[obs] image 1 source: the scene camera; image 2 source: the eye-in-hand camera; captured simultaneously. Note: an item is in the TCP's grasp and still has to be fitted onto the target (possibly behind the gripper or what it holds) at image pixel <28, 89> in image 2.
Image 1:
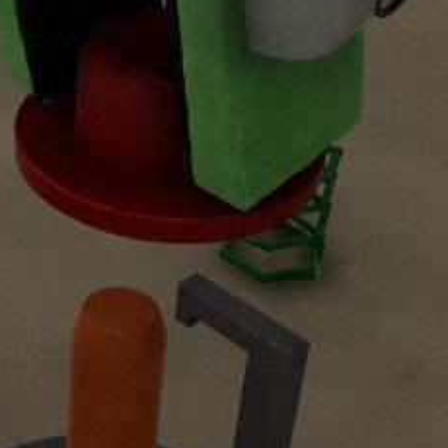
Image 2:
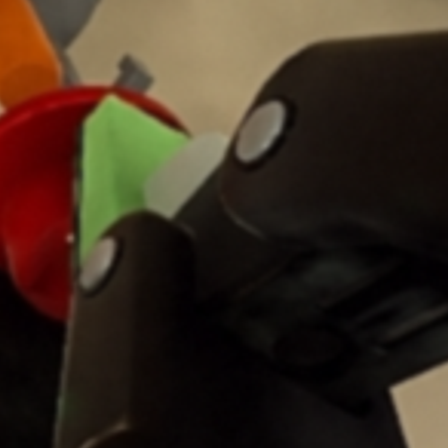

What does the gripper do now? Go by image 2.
Swing the item's back end 2 degrees right, pivoting on its leading end. Shift the item 5 mm closer to the camera. Then push it straight on.
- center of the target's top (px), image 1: (120, 309)
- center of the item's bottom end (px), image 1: (165, 151)
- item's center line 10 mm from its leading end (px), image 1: (171, 86)
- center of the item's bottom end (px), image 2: (76, 197)
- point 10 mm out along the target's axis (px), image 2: (41, 118)
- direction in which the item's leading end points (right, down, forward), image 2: [-0.29, -0.58, 0.76]
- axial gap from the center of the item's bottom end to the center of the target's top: 27 mm
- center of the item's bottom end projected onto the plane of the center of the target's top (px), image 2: (38, 109)
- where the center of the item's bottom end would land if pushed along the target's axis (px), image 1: (151, 307)
